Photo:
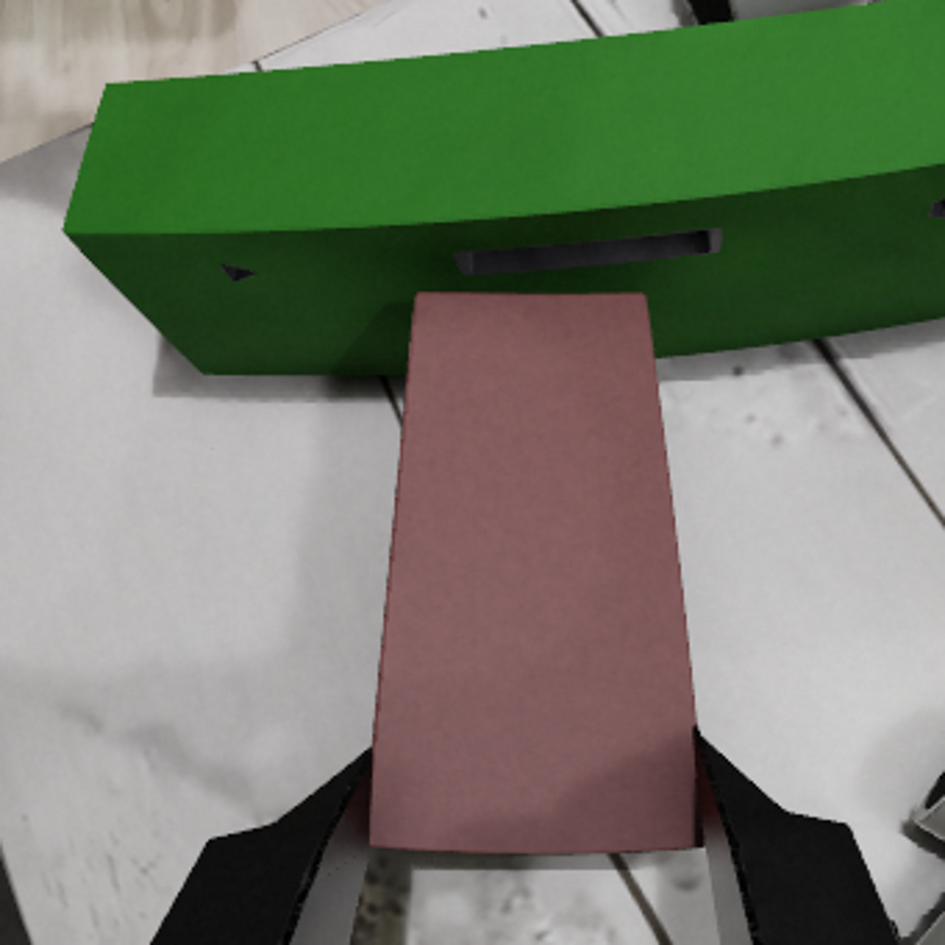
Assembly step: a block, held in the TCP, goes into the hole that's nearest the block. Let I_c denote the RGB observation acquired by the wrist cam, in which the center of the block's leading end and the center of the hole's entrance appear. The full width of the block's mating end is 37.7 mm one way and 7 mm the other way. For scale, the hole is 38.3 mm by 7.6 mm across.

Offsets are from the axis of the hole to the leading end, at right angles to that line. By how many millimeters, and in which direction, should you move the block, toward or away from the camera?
5 mm toward the camera
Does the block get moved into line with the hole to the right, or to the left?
right
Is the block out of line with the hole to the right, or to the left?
left
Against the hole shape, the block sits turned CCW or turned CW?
CW
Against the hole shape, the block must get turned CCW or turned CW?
CCW
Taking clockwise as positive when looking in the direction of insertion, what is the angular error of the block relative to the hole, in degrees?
12°
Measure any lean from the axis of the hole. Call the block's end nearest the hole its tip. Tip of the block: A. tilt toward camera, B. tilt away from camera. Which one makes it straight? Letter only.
A
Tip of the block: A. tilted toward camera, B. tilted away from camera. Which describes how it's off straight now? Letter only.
B
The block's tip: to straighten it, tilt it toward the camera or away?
Toward, by 5°.
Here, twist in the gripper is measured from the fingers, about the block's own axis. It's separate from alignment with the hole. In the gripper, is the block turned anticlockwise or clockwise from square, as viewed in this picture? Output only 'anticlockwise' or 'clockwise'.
clockwise
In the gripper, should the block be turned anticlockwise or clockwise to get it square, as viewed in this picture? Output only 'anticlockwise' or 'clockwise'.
anticlockwise
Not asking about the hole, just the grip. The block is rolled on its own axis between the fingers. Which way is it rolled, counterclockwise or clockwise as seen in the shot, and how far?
Clockwise, 7°
